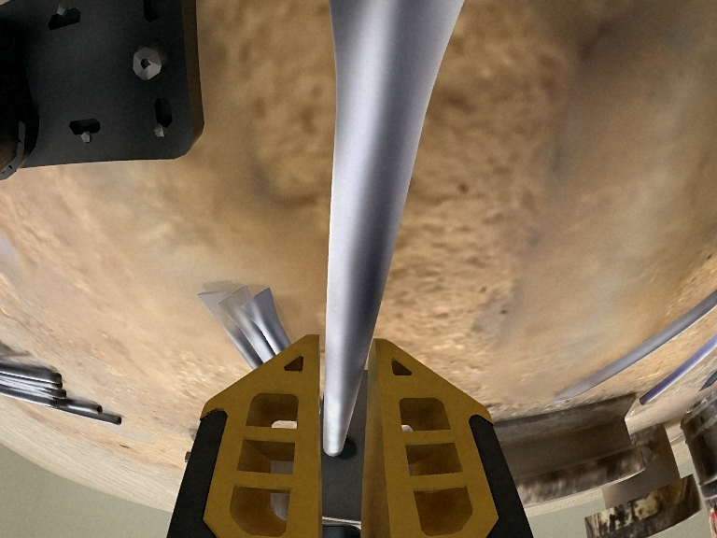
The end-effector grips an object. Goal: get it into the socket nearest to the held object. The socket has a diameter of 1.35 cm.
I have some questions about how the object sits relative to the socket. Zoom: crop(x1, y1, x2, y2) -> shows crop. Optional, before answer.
crop(290, 390, 390, 490)
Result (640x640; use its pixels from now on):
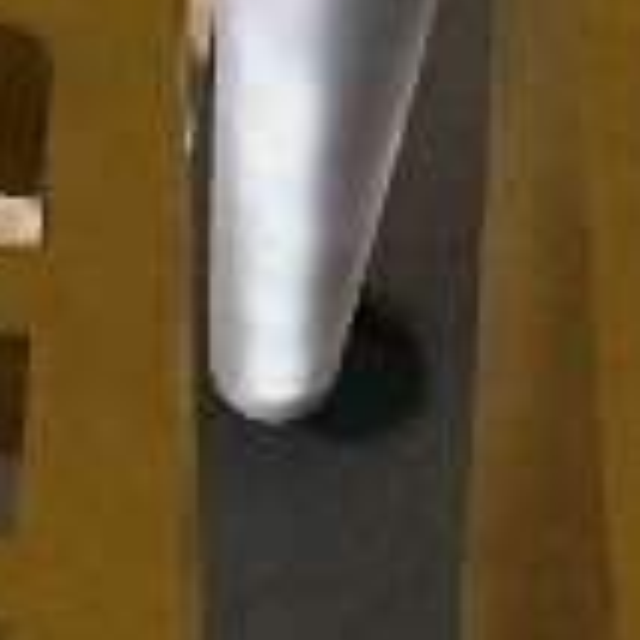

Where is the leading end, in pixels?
(273, 362)

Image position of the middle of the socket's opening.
(351, 373)

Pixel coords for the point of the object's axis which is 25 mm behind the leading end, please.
(282, 301)

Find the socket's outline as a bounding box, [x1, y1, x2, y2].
[275, 303, 428, 444]

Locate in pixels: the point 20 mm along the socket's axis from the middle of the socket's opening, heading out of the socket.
(332, 306)

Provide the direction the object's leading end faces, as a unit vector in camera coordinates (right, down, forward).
[-0.09, 0.64, 0.76]

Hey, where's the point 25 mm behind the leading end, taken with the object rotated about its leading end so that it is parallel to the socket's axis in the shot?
(240, 273)

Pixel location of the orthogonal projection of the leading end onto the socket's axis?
(350, 370)

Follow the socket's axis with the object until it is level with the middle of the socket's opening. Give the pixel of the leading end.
(275, 365)

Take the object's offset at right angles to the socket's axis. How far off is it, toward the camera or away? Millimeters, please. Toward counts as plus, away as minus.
-3 mm

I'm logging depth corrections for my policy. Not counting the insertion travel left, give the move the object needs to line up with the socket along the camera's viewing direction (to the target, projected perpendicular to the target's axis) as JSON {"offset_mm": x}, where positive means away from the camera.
{"offset_mm": -3}

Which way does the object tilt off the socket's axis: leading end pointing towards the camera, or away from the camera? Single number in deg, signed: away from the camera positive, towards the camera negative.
8

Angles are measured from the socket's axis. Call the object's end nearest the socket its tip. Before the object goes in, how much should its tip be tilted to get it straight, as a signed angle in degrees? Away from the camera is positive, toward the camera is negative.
-8°
